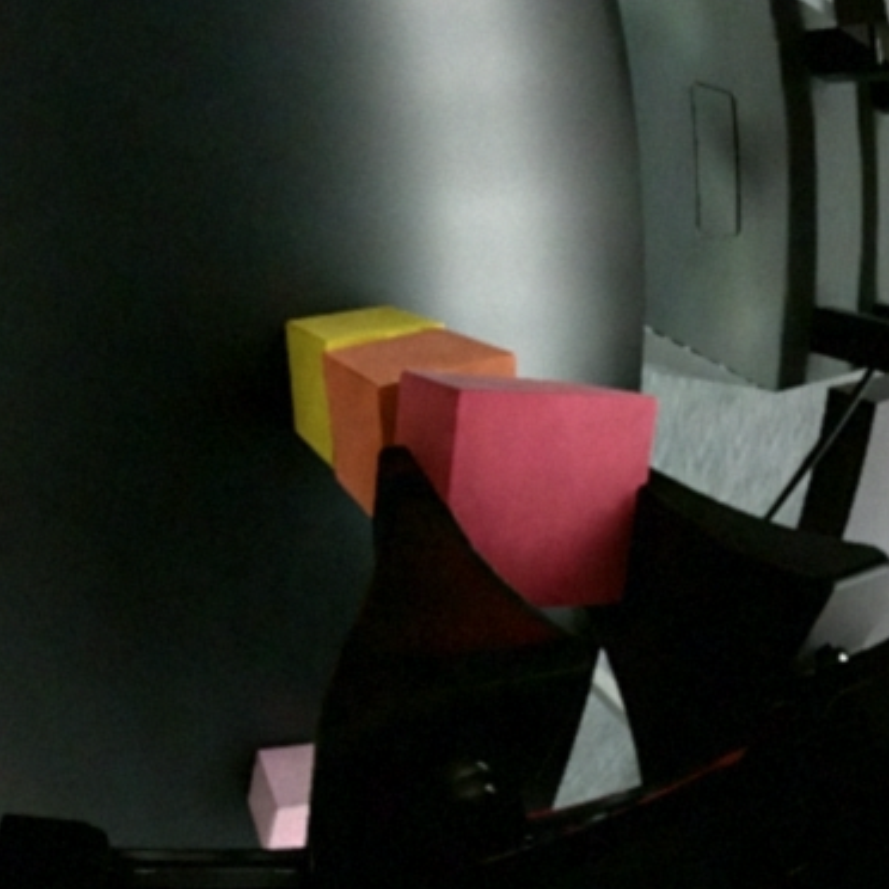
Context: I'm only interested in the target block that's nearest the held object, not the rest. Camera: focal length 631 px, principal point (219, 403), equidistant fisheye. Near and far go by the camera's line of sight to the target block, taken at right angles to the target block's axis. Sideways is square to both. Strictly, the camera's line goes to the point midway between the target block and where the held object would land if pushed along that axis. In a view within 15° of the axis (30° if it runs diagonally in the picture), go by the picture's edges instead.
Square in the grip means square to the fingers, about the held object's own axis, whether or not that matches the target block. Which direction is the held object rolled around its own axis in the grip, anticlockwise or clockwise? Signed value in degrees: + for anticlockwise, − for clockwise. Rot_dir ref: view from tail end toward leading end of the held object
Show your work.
Across its leading end, its midline runs from (464, 539) to (484, 374)
Square in the fingers, that would run from (472, 539) to (476, 374)
So it's rolled about 6° clockwise
So: -6
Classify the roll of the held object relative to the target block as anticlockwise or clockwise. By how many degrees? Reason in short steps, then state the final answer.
Across its leading end, its midline runs from (464, 539) to (484, 374)
Matched to the target block, that would run from (482, 537) to (465, 375)
So it's rolled about 14° clockwise
So: 14° clockwise
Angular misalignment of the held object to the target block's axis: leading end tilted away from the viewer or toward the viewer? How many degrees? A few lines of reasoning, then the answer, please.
Leading end at (475, 459)
30 mm back along its center line: (539, 499)
If it were straight, that would be at (566, 520)
The difference has a component of 29.7 px toward the viewer
At about 3.92 px/mm, that's 29.7 / 3.92 = 7.6 mm
Its tail end leans asin(7.6 / 30) = 15° that way, so its leading end points away from the viewer
So: 15° away
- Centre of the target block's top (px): (455, 446)
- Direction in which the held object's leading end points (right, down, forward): [0.03, -0.13, 0.99]
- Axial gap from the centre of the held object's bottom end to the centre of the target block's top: 7.4 mm
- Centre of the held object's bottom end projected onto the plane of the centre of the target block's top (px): (457, 447)
